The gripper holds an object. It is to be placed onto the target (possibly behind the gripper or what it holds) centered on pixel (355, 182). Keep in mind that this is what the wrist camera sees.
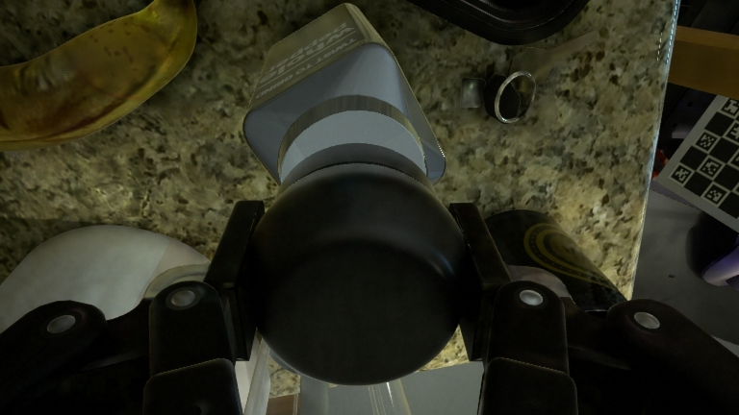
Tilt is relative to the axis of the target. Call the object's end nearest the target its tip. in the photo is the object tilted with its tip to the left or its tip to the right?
right
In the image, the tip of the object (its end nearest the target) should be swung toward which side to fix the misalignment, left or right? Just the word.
left
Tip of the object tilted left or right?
Right
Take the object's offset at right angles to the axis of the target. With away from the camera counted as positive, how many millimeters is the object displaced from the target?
10.2 mm
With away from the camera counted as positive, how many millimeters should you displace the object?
-10.2 mm
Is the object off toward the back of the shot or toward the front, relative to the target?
Toward the back
